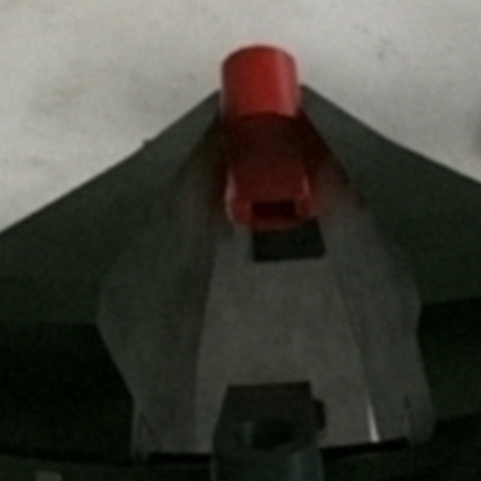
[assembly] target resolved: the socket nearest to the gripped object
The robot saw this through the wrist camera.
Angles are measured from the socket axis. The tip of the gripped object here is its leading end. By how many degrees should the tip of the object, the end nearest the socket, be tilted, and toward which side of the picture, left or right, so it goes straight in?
6° to the right
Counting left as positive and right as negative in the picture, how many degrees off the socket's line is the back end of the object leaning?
-6°
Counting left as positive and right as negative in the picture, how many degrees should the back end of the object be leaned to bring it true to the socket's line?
6°
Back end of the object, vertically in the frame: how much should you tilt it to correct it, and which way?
13°, down
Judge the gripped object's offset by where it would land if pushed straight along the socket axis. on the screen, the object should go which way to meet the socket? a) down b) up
a
